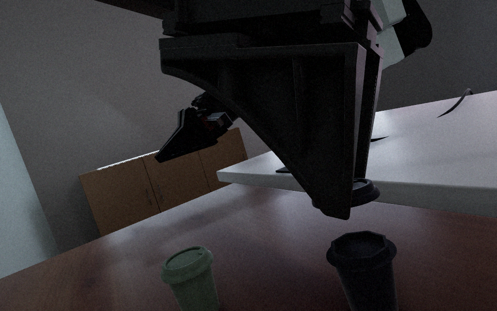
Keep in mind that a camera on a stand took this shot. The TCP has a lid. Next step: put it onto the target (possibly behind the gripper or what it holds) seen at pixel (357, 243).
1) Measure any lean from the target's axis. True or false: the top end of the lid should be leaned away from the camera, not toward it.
False

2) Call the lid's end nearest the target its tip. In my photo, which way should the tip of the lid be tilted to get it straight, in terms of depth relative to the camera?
Away from the camera

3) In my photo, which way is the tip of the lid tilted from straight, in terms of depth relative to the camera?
Toward the camera

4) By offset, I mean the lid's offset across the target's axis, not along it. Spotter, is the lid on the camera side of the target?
No
